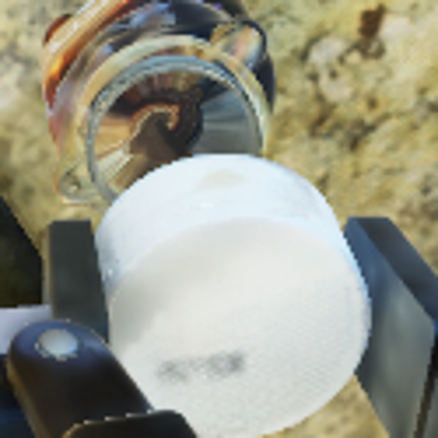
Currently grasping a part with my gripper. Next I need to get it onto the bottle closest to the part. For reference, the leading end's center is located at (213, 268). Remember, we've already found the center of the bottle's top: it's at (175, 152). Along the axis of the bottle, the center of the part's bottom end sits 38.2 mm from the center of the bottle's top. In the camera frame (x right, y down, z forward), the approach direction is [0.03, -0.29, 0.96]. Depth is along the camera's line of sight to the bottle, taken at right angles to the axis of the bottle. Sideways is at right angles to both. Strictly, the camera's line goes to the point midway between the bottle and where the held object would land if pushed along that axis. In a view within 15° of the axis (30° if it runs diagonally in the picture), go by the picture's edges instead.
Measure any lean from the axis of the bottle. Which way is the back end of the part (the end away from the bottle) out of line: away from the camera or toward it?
Away from the camera
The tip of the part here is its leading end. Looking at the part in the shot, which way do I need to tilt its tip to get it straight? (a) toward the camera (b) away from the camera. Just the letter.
b
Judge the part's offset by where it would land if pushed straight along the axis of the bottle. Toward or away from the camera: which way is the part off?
Away from the camera
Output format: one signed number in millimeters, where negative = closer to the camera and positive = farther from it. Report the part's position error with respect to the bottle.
9.8
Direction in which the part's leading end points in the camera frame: [-0.02, -0.46, 0.89]
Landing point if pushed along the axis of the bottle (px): (189, 199)
